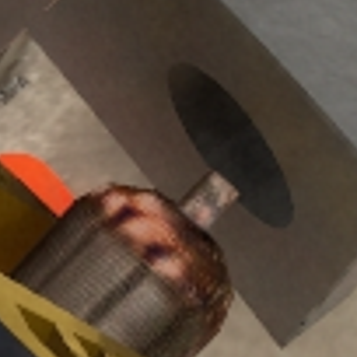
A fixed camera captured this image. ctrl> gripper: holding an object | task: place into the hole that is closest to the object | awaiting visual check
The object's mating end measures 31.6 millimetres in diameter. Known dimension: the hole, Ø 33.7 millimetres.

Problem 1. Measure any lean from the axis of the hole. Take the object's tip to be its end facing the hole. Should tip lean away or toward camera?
away
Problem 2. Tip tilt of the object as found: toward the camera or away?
As found, the tip is tilted 16° toward the camera.
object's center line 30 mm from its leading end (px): (109, 304)
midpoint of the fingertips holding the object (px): (129, 335)
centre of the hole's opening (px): (227, 146)
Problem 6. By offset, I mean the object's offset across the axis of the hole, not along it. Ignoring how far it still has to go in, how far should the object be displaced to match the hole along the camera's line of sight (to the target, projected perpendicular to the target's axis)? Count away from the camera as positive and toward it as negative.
-5.1 mm
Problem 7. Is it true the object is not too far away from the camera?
No
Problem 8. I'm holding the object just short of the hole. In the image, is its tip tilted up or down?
Up
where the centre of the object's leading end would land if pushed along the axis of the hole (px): (235, 173)
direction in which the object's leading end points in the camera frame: [0.66, -0.73, -0.19]
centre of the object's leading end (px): (225, 180)
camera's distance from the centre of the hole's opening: 13.9 cm
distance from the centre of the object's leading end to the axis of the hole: 6.7 mm
